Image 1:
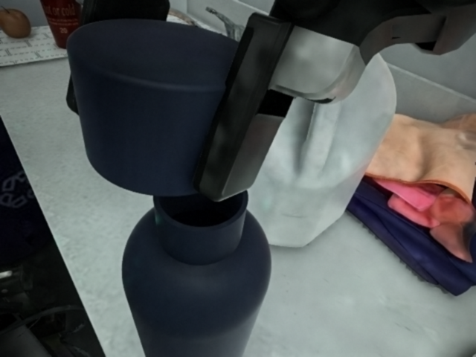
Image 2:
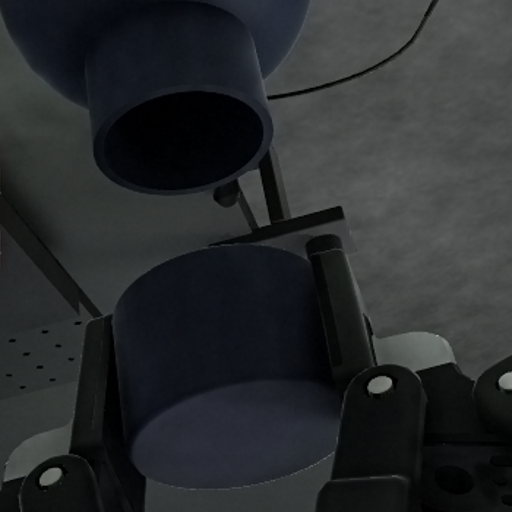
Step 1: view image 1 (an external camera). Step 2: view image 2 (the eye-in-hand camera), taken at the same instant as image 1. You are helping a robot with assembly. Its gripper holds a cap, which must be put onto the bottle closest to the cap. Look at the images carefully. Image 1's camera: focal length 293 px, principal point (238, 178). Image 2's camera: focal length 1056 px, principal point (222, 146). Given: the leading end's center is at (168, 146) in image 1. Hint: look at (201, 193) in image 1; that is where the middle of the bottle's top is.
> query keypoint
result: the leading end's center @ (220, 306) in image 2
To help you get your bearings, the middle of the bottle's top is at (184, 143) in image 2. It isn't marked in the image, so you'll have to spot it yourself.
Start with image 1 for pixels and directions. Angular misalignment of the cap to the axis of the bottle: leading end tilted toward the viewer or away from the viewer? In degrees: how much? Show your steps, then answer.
Leading end at (168, 146)
20 mm back along its center line: (170, 79)
If it were straight, that would be at (164, 80)
The difference has a component of 1.3 px away from the viewer
At about 1.84 px/mm, that's 1.3 / 1.84 = 0.7 mm
Its rear end leans asin(0.7 / 20) = 2° that way, so its leading end points toward the viewer
Final answer: Toward, 2°
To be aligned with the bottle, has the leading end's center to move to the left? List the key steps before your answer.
Leading end at (168, 146), bottle at (201, 193)
Gap along the axis ≈ 29.7 mm
Pushed straight on, it lands at (172, 213)
Its miss has a component of 29.3 px to the left
Scale that way ≈ 2.73 px/mm
Offset = 29.3 / 2.73 = 10.7 mm
Final answer: No
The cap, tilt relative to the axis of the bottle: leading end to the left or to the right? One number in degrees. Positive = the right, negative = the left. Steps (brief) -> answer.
Leading end at (168, 146)
20 mm back along its center line: (170, 79)
If it were straight, that would be at (164, 80)
The difference has a component of 6.0 px to the right
At about 4.22 px/mm, that's 6.0 / 4.22 = 1.4 mm
Its rear end leans asin(1.4 / 20) = 4° that way, so its leading end points to the left
Final answer: -4
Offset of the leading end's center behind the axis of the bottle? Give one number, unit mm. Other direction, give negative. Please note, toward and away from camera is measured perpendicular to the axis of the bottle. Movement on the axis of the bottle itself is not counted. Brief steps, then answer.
Image 1: leading end at (168, 146), bottle at (201, 193)
Image 2: leading end at (220, 306), bottle at (184, 143)
Let g be the gap along the axis, d the offset away from image 1's camera, and s the offset to the right in image 1
s ≈ -10.7 mm
In image 1 it looks 13.1 mm out along the axis: 0.69 g + 0.72 d + 0.05 s = 13.1
In image 2 it looks 32.5 mm out along the axis: 0.8 g - 0.35 d - 0.49 s = 32.5
Solving: g = 29.8 mm, d = -9.7 mm
Final answer: -9.7
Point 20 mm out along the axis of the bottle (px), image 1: (203, 152)
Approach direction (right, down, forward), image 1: [-0.11, 0.73, 0.68]
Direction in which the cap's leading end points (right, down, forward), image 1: [-0.18, 0.75, 0.64]
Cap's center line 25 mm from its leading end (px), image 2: (241, 423)
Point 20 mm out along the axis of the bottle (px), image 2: (197, 227)
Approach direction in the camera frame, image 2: [-0.15, -0.79, 0.59]
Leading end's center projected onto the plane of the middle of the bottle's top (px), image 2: (198, 182)
